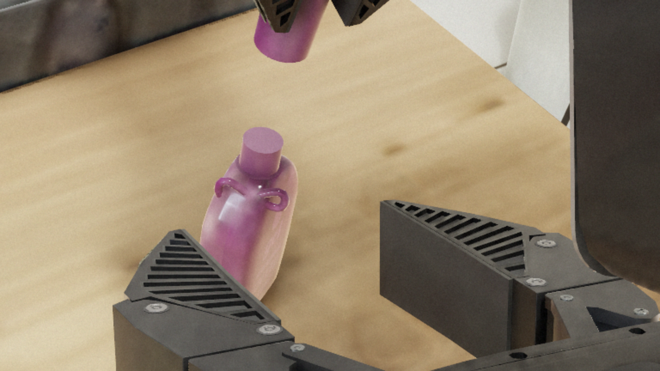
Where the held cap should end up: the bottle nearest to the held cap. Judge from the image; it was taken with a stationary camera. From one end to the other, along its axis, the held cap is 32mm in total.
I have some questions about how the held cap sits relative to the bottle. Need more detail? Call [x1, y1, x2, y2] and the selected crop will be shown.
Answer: [160, 0, 360, 200]
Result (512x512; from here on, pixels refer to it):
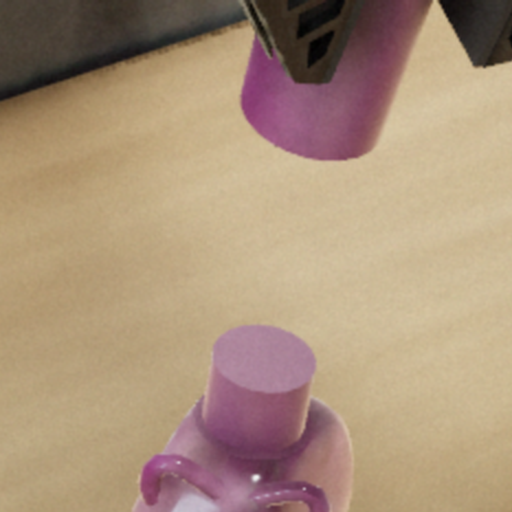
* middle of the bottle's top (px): [264, 358]
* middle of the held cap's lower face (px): [310, 118]
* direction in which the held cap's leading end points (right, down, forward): [-0.27, 0.71, 0.65]
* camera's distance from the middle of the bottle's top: 35.7 cm
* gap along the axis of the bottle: 31 mm
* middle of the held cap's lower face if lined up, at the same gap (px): [305, 126]
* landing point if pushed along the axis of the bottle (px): [268, 349]
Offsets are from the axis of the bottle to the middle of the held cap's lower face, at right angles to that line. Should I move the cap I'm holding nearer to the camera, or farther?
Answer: I should move it nearer.
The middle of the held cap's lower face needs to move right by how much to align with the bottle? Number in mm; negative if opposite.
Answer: 0
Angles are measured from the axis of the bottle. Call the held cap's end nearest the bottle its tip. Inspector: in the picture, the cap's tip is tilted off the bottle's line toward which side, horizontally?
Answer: Left
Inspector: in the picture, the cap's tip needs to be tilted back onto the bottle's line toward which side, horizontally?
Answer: Right
